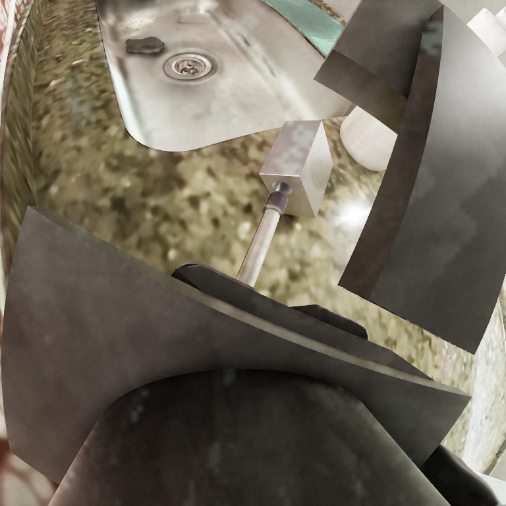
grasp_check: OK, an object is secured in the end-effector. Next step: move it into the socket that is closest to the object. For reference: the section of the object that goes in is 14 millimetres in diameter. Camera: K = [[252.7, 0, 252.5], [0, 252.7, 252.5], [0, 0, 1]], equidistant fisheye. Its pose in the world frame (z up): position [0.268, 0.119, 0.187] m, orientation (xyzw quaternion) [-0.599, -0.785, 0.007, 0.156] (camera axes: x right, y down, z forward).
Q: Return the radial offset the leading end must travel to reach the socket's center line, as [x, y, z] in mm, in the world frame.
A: [-0.2, -1.0, 4.1]
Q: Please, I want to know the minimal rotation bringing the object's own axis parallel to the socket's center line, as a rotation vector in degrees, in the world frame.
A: [2, 14, 1]
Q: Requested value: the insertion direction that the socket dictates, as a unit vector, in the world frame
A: [-0.99, 0.16, 0.00]
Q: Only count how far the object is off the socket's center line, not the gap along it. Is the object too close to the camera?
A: No.
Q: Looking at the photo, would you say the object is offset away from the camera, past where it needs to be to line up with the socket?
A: Yes
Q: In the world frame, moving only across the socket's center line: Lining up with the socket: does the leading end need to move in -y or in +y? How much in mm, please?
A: -y, 1 mm
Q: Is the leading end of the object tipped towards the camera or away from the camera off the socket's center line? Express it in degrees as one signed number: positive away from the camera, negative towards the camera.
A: +14
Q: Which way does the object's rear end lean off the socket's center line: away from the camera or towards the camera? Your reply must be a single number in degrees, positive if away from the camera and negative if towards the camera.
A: -14
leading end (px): (278, 197)
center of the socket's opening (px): (282, 188)
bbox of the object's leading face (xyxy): [269, 190, 288, 204]
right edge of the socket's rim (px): (291, 192)
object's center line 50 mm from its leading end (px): (256, 254)
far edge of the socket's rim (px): (279, 193)
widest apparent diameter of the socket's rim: 21 px
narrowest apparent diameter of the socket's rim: 11 px
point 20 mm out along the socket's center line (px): (272, 211)
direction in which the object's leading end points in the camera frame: [0.32, -0.80, 0.51]
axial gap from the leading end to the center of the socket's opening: 6 mm
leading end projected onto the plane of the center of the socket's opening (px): (281, 191)
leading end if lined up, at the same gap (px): (279, 194)
